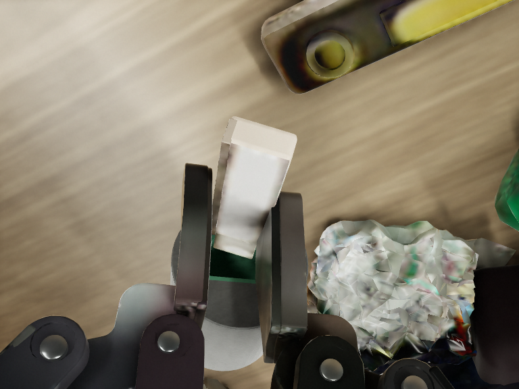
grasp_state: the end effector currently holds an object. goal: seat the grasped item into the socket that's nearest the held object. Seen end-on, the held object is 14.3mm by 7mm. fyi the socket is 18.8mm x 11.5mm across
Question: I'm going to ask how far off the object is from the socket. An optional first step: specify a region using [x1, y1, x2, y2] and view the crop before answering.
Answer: [160, 170, 310, 320]
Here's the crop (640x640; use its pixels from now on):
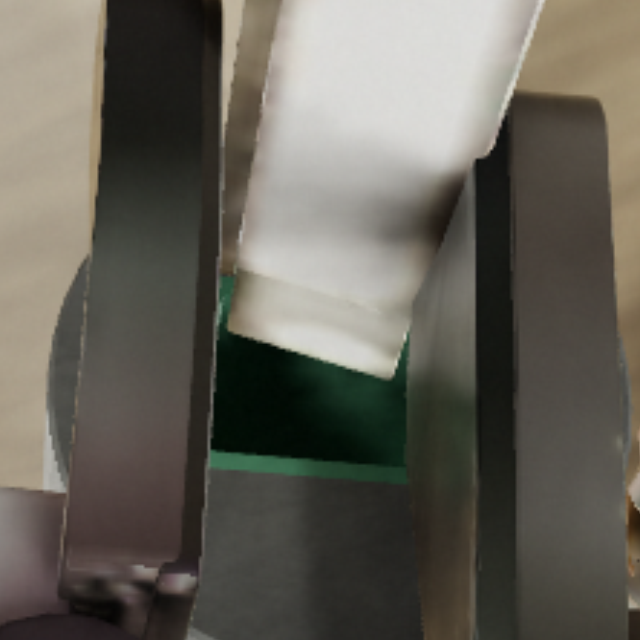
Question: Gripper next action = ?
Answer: Twist the object 11° anticlockwise, as seen from its back end. Shift the object 2.9 mm to the right. Then guide it straight in.
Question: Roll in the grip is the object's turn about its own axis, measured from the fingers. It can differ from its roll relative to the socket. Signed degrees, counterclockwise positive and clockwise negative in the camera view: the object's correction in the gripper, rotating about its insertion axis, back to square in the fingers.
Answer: 13°
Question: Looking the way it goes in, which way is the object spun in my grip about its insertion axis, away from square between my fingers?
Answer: Clockwise
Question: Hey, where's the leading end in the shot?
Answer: (317, 327)
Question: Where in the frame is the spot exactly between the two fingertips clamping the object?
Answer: (346, 94)
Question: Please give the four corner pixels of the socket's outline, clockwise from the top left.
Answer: (218, 292), (485, 326), (474, 482), (198, 449)
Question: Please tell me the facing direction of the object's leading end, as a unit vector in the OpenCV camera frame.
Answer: [-0.13, 0.45, 0.88]
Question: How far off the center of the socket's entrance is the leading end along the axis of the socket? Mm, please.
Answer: 7.5 mm
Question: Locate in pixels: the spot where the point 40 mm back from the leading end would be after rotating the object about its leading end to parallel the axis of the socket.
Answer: (396, 38)
